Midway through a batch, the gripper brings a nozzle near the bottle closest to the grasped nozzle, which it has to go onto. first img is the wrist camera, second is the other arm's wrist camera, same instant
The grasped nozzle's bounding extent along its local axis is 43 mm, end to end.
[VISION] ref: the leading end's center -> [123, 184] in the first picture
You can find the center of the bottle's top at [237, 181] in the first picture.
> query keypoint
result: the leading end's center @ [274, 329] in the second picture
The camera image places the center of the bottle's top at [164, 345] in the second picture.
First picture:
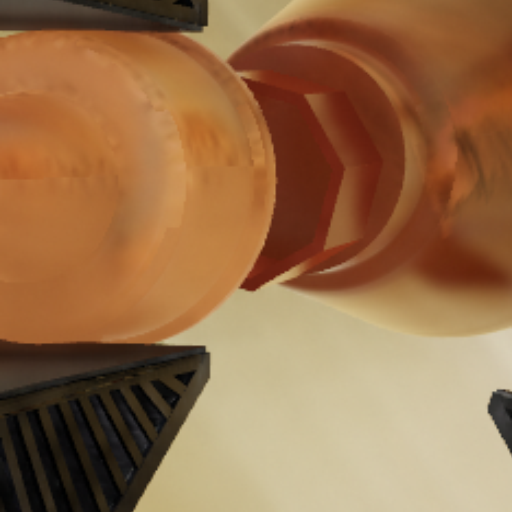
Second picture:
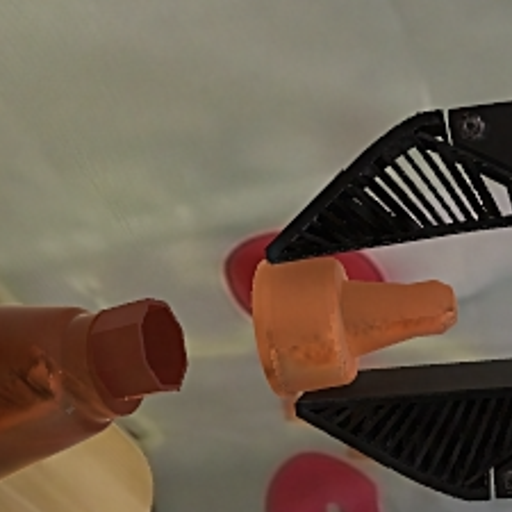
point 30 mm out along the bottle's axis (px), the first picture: [119, 204]
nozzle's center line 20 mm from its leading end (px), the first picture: [17, 185]
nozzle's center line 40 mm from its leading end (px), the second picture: [446, 307]
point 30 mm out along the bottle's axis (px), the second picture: [276, 320]
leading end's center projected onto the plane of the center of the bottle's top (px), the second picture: [166, 352]
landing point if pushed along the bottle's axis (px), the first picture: [236, 165]

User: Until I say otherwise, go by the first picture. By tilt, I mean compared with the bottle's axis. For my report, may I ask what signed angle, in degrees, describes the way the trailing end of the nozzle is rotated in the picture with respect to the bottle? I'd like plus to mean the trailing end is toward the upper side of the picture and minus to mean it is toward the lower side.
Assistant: +4°

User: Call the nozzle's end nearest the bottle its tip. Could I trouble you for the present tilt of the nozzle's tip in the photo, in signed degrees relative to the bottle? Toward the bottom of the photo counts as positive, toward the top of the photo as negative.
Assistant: +4°

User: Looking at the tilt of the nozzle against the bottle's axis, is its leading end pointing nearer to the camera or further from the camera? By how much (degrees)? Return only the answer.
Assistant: nearer, 1°

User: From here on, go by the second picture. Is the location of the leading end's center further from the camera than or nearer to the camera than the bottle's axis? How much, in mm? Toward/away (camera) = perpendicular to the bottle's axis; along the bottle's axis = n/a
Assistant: further, 0.4 mm

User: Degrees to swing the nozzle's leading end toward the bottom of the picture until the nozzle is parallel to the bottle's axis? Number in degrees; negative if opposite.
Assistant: +4

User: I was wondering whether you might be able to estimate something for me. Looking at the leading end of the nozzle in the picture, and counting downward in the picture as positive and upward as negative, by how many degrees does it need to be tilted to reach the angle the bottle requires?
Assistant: +4°
